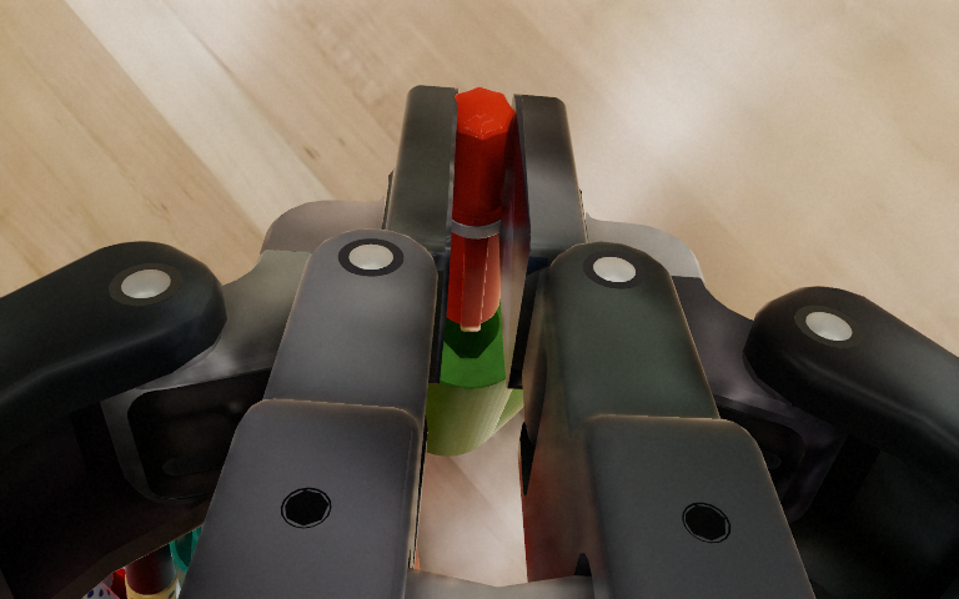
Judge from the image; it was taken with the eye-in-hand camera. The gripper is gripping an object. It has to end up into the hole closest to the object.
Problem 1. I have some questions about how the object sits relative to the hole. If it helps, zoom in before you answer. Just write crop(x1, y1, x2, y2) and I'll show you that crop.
crop(240, 160, 600, 520)
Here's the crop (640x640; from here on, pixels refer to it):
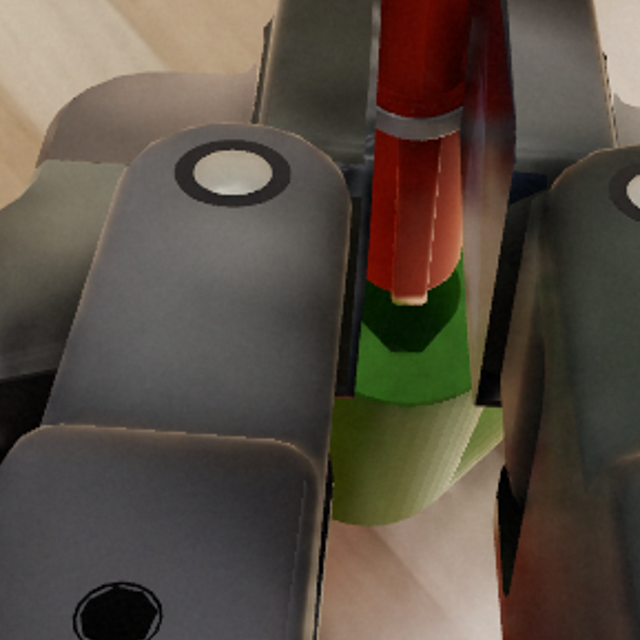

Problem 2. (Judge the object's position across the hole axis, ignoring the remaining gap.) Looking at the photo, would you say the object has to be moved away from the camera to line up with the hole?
Yes

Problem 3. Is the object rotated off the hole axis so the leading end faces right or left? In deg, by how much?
5 deg right

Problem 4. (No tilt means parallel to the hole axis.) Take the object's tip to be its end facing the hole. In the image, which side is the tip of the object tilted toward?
Right

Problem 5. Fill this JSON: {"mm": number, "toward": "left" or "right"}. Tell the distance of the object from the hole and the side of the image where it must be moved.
{"mm": 1, "toward": "right"}

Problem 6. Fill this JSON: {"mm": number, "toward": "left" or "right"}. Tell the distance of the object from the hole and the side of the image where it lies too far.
{"mm": 1, "toward": "left"}

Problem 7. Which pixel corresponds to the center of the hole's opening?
(403, 293)

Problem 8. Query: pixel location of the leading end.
(406, 252)

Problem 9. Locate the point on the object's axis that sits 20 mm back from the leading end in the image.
(413, 152)

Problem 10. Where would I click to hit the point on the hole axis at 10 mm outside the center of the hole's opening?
(413, 253)

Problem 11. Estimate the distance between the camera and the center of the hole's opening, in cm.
16.8 cm

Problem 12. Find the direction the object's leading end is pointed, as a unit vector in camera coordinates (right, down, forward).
[-0.04, 0.46, 0.89]

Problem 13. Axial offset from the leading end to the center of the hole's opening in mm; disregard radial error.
19 mm

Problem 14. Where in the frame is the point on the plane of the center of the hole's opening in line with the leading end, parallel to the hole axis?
(388, 326)

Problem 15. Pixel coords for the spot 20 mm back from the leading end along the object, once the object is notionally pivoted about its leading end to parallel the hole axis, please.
(431, 152)
